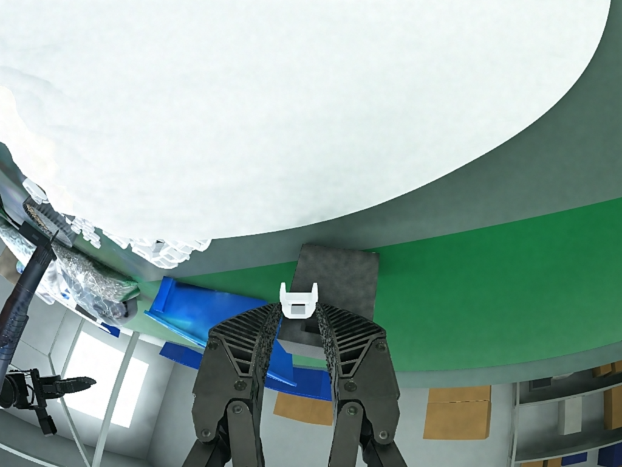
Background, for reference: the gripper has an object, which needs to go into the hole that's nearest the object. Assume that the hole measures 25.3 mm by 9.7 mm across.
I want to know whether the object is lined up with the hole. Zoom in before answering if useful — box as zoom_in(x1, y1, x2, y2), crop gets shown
zoom_in(210, 240, 360, 390)
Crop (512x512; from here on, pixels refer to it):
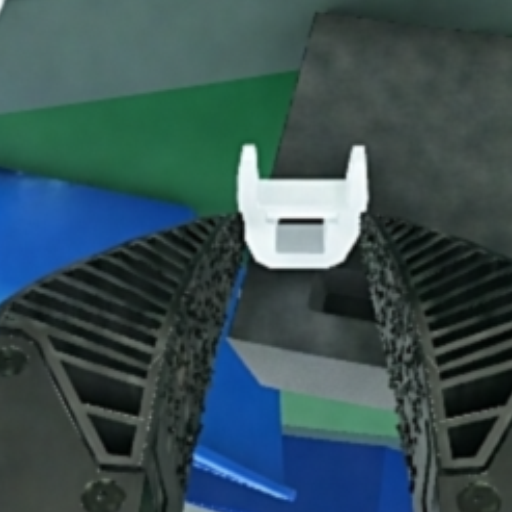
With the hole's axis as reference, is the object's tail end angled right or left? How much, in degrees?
Right, 12 degrees
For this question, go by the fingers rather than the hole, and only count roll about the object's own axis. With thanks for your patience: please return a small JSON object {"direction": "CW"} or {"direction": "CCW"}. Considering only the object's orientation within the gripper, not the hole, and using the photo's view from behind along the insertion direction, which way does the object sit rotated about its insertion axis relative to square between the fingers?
{"direction": "CCW"}
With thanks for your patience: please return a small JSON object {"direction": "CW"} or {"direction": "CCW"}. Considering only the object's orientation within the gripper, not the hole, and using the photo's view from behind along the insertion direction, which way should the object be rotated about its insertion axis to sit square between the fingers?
{"direction": "CW"}
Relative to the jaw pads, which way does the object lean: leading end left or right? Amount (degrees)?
Left, 3 degrees
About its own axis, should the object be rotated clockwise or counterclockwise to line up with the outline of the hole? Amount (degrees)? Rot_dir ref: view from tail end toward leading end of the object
Clockwise, 15 degrees
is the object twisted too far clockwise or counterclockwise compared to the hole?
counterclockwise
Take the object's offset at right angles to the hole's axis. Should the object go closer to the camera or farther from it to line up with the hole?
Closer
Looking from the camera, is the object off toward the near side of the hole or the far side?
Far side
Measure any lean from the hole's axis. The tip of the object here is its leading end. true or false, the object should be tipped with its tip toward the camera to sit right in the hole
false
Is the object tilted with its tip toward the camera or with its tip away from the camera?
It's tilted 10° with its tip toward the camera.
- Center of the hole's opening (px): (375, 297)
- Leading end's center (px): (298, 254)
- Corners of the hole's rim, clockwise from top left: (317, 263), (445, 284), (436, 332), (306, 309)
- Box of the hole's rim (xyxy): [306, 263, 445, 332]
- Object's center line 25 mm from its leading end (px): (303, 176)
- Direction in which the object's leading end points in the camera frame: [-0.07, 0.76, 0.64]
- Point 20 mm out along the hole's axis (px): (369, 263)
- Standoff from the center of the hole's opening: 1.8 mm
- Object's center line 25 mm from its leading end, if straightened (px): (280, 204)
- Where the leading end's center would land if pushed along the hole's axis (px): (300, 258)
